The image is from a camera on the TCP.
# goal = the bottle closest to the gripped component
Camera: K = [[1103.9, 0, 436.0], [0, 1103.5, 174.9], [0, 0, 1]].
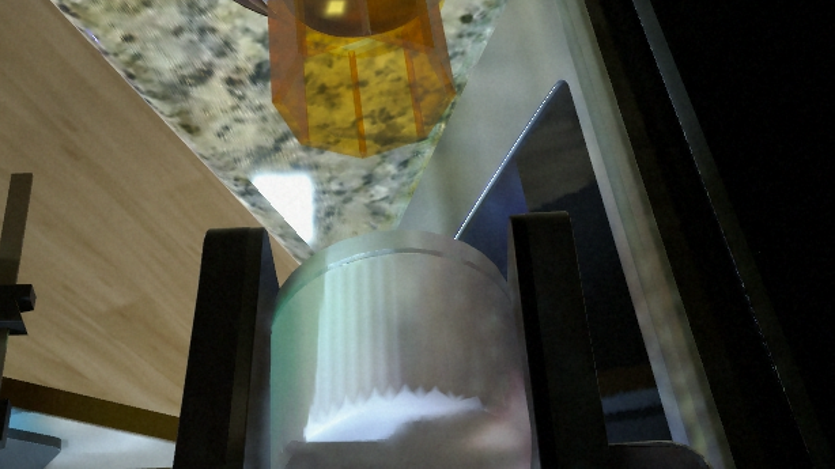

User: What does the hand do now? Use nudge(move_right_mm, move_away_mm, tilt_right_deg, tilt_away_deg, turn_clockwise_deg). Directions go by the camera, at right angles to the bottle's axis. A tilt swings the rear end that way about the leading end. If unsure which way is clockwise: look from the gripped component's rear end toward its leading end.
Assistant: nudge(0.2, -5.8, 1, 10, 0)
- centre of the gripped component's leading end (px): (392, 318)
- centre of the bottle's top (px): (365, 98)
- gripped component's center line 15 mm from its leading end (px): (403, 414)
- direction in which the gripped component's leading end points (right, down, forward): [-0.11, -0.64, 0.76]
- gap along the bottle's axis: 33 mm
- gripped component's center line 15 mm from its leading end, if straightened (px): (406, 426)
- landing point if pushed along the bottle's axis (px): (367, 126)
